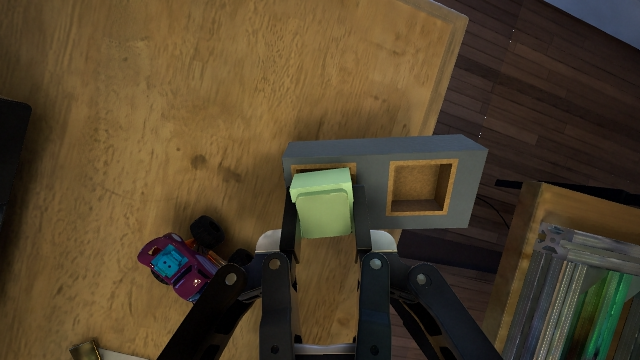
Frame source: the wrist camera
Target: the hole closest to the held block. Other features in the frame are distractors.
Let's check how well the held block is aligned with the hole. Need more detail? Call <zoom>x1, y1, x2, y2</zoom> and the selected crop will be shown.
<zoom>270, 140, 370, 240</zoom>
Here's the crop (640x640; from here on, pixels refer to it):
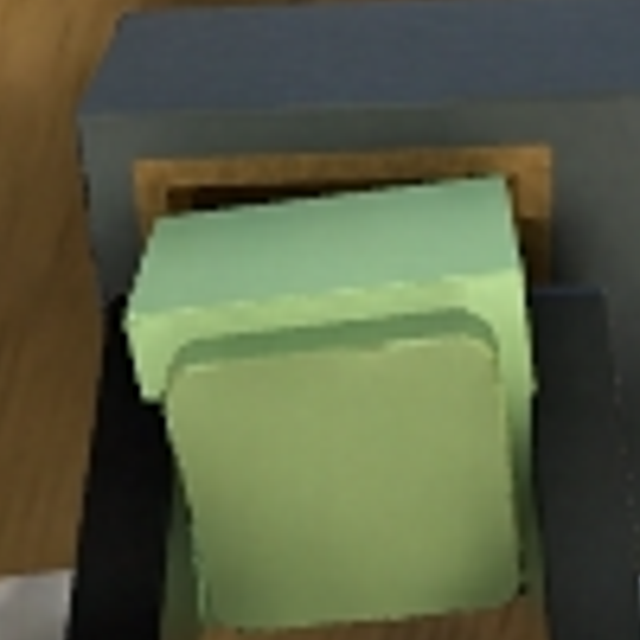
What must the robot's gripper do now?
Roll the held block 5° clockwise, as seen from its rear end. Then slide it straight in.
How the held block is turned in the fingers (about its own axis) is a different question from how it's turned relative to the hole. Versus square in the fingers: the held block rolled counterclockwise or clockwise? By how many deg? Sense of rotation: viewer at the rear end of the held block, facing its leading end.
counterclockwise, 6°
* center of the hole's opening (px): [350, 334]
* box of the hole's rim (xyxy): [165, 174, 520, 478]
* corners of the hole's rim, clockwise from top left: [165, 187], [520, 174], [520, 469], [198, 478]
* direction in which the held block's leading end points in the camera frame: [0.04, -0.44, 0.90]
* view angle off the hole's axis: 29°
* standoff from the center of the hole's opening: 2.8 mm
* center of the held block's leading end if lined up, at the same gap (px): [350, 349]
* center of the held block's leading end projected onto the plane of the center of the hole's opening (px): [353, 332]
